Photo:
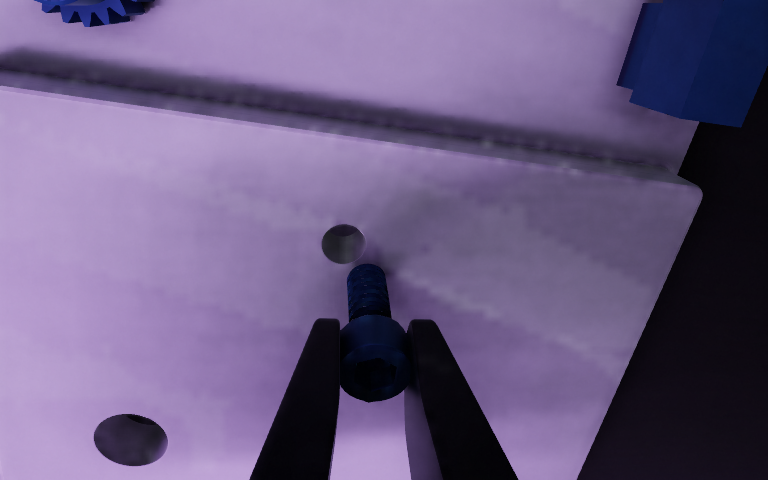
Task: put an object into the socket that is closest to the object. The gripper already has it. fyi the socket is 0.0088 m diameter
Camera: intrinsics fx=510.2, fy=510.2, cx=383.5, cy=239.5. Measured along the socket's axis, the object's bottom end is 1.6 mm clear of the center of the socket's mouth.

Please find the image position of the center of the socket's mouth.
(343, 244)
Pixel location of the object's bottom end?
(366, 278)
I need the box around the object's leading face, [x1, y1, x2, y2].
[346, 261, 385, 294]
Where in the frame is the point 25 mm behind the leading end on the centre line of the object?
(372, 360)
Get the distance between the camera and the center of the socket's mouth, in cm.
10.7 cm
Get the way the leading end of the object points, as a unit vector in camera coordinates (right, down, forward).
[-0.08, -0.49, 0.87]
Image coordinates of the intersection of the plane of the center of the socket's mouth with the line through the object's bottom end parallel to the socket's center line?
(365, 274)
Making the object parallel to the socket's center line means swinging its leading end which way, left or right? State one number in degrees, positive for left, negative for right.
+1
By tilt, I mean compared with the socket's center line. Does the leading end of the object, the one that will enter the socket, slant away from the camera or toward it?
toward
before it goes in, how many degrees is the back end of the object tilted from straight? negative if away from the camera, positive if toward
-4°
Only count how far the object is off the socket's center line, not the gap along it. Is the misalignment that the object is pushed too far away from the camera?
Yes
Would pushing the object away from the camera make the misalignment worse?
Yes
